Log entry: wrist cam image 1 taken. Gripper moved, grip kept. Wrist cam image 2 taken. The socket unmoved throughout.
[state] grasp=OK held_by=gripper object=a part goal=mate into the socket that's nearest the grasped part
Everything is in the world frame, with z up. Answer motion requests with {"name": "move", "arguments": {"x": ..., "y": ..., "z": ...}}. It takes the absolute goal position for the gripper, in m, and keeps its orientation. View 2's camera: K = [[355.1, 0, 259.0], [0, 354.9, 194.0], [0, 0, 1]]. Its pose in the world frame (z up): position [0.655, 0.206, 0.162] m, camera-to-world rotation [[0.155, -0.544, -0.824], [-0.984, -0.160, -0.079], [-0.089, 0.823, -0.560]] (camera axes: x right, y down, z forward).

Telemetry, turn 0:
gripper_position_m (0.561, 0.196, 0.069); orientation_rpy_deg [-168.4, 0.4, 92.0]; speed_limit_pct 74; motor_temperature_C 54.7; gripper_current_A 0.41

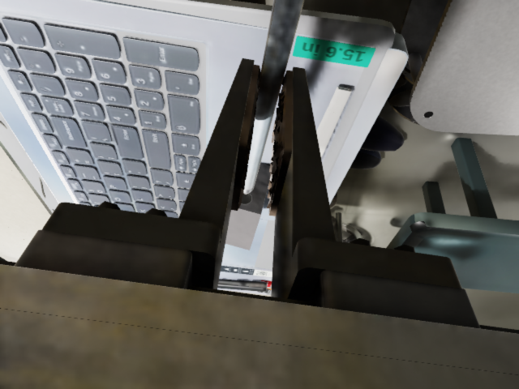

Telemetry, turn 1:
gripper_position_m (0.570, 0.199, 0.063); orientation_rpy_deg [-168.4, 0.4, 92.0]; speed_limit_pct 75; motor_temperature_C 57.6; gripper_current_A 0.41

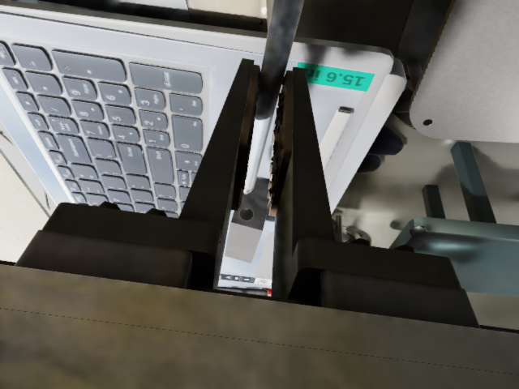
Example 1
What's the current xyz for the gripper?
(0.570, 0.199, 0.063)
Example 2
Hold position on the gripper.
{"name": "move", "arguments": {"x": 0.570, "y": 0.199, "z": 0.063}}
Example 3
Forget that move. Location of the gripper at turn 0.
(0.561, 0.196, 0.069)
